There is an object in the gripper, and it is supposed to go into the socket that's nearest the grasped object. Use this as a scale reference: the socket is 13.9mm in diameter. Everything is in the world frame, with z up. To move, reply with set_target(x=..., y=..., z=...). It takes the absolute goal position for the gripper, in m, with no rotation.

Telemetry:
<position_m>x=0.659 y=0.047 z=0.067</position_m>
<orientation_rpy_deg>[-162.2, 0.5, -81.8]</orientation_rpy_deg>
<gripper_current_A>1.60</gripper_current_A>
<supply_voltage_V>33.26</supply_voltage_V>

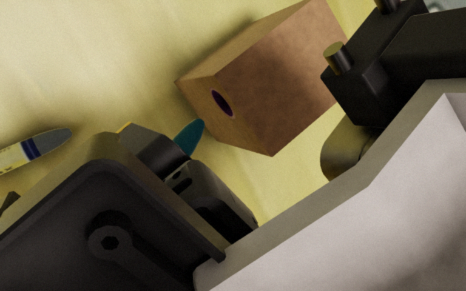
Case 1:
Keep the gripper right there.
set_target(x=0.659, y=0.047, z=0.067)
